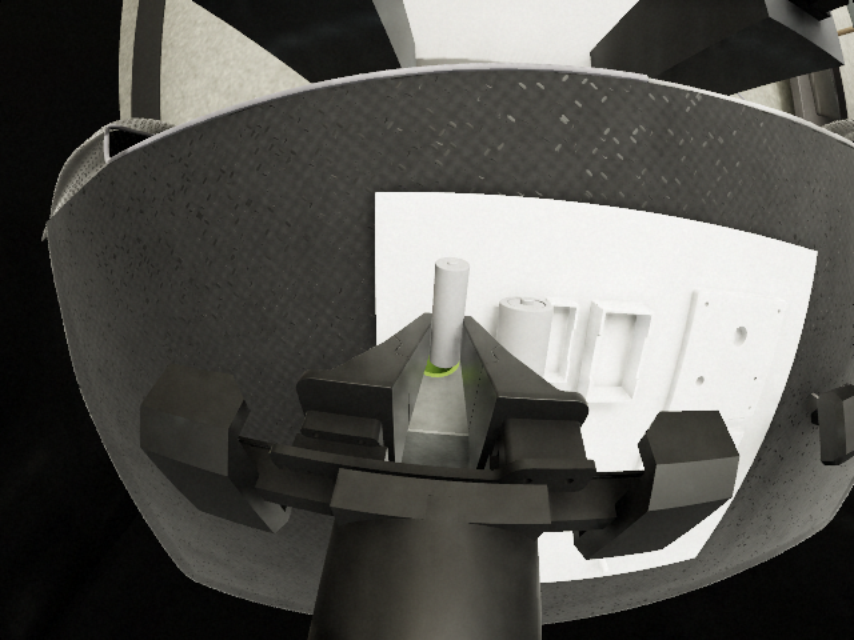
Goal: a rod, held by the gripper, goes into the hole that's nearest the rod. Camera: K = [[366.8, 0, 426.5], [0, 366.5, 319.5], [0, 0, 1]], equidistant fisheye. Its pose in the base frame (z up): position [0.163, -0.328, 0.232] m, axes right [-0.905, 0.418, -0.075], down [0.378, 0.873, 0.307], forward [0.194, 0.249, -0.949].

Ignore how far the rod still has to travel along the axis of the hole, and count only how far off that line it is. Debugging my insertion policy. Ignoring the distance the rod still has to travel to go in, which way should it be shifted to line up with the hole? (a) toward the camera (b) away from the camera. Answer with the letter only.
b
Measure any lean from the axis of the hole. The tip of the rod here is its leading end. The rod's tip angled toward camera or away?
toward
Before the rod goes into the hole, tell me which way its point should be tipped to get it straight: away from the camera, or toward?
Away
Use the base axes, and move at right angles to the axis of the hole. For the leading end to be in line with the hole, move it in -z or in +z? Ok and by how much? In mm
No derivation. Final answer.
9.5 mm -z
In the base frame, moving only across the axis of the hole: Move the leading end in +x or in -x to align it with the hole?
+x
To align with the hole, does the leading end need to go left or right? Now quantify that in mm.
4.0 mm left
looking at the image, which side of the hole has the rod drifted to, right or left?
right
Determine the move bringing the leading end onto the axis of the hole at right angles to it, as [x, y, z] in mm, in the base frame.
[2.2, -4.8, -9.5]
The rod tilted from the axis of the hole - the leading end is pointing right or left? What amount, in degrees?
1° left
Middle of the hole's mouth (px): [436, 360]
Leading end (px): [444, 359]
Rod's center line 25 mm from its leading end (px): [448, 315]
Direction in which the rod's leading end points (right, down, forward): [-0.05, 0.85, 0.52]
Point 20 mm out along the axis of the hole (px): [437, 330]
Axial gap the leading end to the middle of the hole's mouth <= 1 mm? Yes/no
No
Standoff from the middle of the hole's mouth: 10.0 mm
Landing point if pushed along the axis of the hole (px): [443, 374]
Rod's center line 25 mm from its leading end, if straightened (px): [446, 318]
